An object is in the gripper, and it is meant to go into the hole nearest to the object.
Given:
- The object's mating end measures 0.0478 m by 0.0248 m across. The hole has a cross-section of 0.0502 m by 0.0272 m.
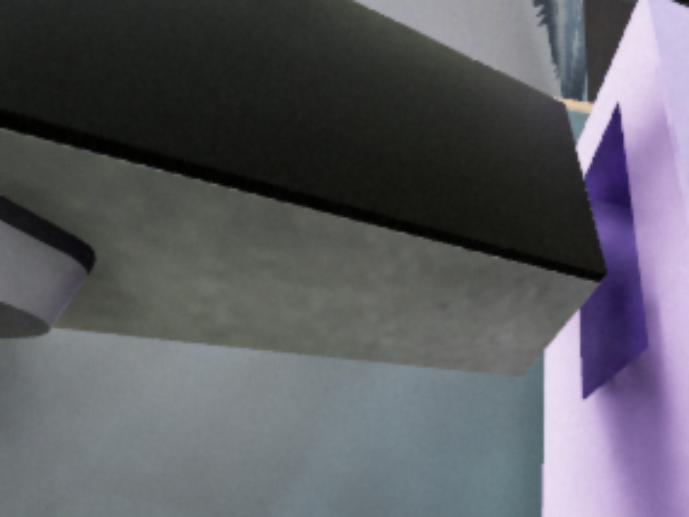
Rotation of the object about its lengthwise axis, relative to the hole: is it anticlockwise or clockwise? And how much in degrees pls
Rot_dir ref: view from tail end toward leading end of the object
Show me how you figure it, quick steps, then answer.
Across its leading end, its midline runs from (522, 270) to (582, 169)
Matched to the hole, that would run from (522, 258) to (584, 181)
So it's rolled about 14° anticlockwise
=> Anticlockwise, 14°
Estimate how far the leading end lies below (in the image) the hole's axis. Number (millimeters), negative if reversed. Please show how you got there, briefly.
Leading end at (549, 224), hole at (601, 245)
Gap along the axis ≈ 9.9 mm
Pushed straight in, it lands at (601, 234)
Its miss has a component of 11.6 px toward the top of the picture
Scale that way ≈ 5.4 px/mm
Offset = 11.6 / 5.4 = 2.1 mm
=> -2.1
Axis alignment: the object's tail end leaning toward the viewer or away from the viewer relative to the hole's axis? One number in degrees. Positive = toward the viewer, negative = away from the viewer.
8
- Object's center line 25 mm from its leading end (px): (394, 174)
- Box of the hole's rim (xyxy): [575, 98, 648, 402]
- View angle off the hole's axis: 71°
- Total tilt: 11°
